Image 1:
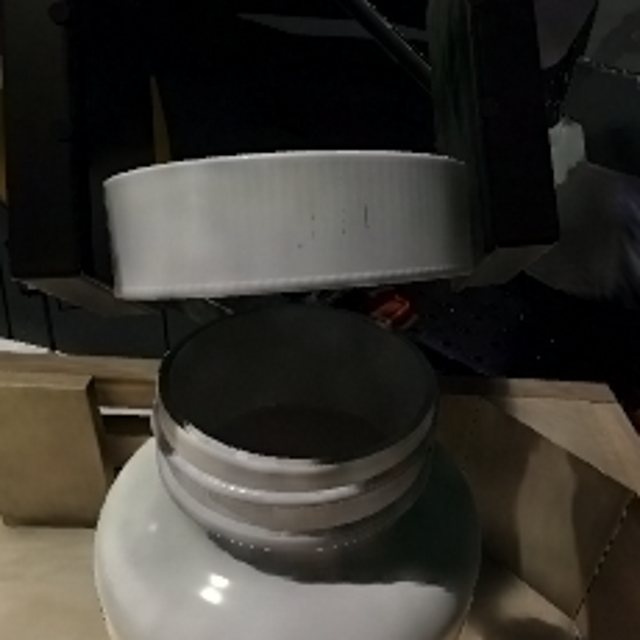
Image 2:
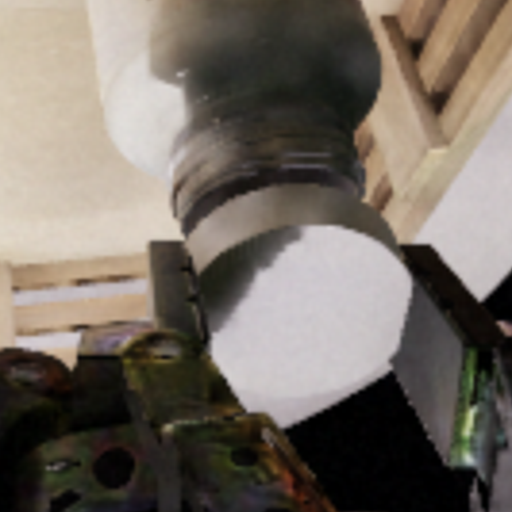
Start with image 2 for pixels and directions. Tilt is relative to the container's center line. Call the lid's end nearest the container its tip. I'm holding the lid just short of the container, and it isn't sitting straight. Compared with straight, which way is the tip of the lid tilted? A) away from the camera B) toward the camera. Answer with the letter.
A

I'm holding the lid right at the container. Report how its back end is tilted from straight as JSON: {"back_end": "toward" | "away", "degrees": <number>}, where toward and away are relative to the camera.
{"back_end": "toward", "degrees": 26}

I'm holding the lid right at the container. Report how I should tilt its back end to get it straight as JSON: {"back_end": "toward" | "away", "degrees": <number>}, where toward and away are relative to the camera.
{"back_end": "away", "degrees": 26}
